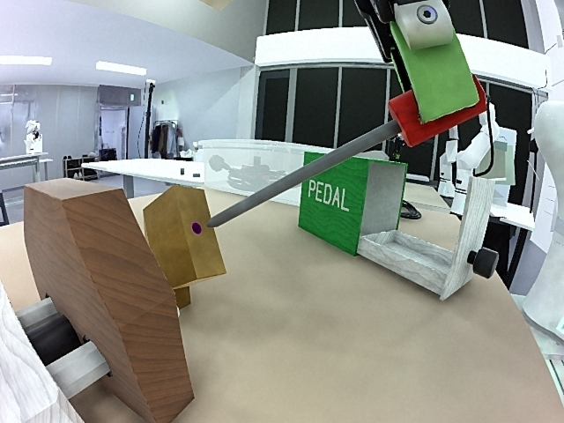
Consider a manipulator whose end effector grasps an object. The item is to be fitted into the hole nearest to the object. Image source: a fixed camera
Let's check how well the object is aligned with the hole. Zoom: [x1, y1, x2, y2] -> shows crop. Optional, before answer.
[160, 170, 260, 270]
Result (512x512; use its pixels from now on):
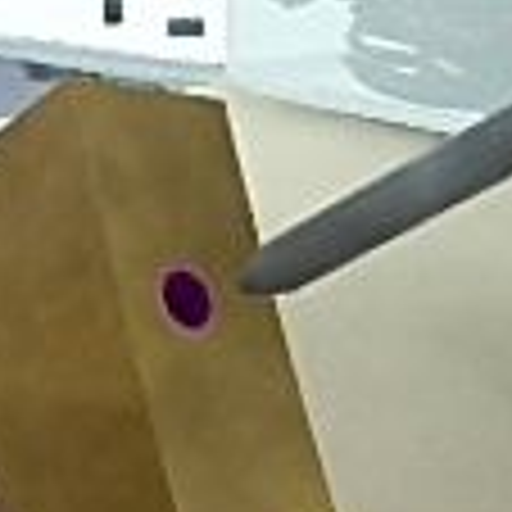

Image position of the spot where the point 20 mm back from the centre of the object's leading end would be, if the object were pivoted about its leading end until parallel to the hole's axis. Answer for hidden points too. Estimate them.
(379, 215)

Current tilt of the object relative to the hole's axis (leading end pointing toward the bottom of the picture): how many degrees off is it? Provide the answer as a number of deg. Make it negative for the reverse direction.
1

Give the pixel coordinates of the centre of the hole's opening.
(186, 299)

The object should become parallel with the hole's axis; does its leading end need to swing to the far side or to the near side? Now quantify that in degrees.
Far side, 1°

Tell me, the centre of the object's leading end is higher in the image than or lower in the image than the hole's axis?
Lower

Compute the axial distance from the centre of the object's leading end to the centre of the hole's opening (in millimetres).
6.3 mm

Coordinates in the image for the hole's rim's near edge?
(167, 309)

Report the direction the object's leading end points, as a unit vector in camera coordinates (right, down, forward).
[-0.81, 0.40, 0.42]

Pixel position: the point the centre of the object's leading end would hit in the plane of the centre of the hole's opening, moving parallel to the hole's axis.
(206, 307)

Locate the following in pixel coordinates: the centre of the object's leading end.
(244, 287)

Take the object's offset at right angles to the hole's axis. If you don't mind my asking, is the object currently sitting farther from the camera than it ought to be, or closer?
farther

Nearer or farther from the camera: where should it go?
nearer

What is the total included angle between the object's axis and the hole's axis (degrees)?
1°
